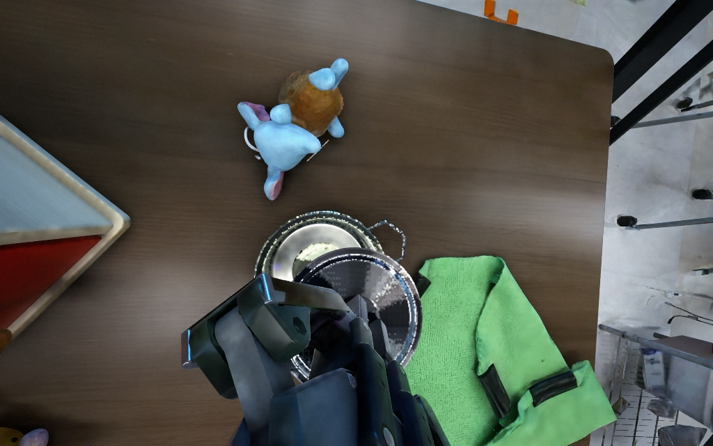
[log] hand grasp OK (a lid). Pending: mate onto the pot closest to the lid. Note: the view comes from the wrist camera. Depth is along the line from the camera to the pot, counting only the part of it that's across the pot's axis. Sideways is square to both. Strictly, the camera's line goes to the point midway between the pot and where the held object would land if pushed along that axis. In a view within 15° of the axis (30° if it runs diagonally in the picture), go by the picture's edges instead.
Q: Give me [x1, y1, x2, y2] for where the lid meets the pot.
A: [180, 136, 490, 446]
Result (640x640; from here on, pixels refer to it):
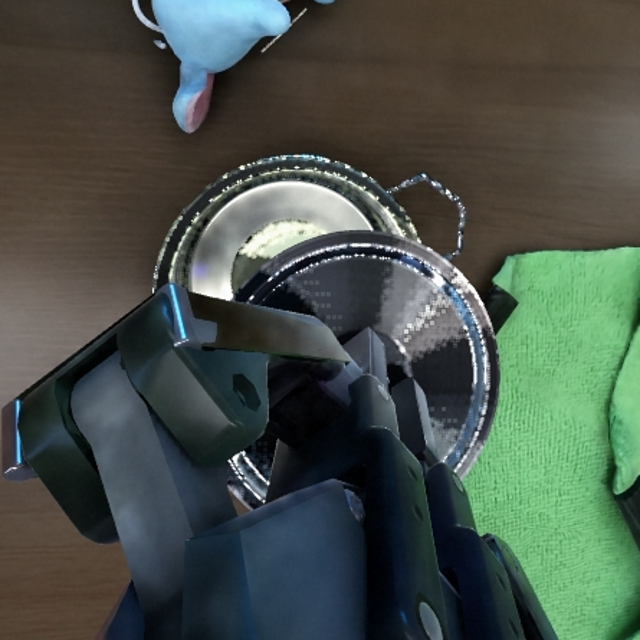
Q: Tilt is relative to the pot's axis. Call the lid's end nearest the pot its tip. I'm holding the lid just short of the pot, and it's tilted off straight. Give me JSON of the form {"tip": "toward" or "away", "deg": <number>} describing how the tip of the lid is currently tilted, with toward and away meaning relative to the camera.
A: {"tip": "away", "deg": 2.7}
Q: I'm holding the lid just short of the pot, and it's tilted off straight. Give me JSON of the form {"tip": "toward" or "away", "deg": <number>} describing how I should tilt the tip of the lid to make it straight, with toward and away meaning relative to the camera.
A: {"tip": "toward", "deg": 2.7}
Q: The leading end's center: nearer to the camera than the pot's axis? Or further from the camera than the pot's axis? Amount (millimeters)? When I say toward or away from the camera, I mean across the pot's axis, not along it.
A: 29.0 mm further
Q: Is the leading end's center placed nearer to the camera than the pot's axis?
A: no
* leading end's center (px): [357, 381]
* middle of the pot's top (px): [297, 293]
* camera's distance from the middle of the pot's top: 20.4 cm
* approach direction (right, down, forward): [-0.22, -0.01, 0.98]
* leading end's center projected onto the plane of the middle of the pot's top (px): [343, 356]
